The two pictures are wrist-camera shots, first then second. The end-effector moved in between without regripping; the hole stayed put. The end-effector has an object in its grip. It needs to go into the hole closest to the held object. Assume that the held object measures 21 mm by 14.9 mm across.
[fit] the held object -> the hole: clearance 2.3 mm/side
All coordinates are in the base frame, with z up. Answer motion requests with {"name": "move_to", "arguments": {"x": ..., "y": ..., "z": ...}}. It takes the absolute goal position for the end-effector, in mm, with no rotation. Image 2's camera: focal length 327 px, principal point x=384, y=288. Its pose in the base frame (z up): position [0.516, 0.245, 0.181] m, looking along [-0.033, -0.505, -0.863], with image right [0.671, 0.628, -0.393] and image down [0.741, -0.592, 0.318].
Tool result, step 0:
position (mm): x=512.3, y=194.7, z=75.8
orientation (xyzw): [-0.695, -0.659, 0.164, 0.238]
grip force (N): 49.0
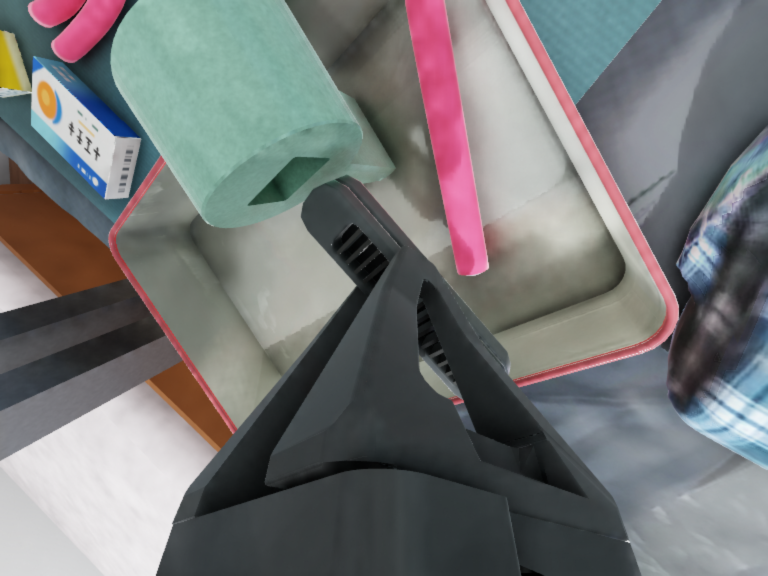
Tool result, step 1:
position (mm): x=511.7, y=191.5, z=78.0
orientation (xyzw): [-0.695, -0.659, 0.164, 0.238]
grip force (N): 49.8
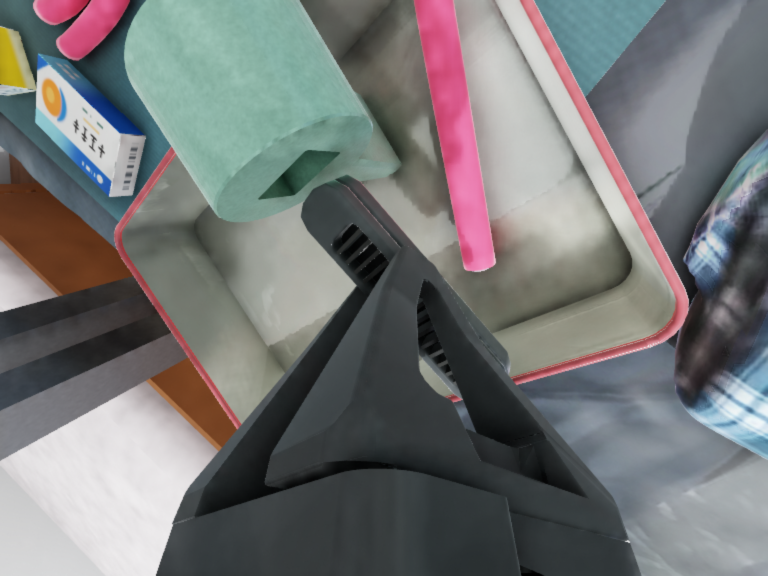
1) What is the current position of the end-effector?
x=511.7, y=191.5, z=78.0
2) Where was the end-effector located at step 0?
x=512.3, y=194.7, z=75.8
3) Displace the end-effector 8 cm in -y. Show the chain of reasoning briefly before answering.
Now at x=511.7, y=191.5, z=78.0
Move by x=0.0, y=-80.0, z=0.0
x: 511.7 + 0.0 = 511.7
y: 191.5 - 80.0 = 111.5
z: 78.0 + 0.0 = 78.0
Answer: {"name": "move_to", "arguments": {"x": 511.7, "y": 111.5, "z": 78.0}}
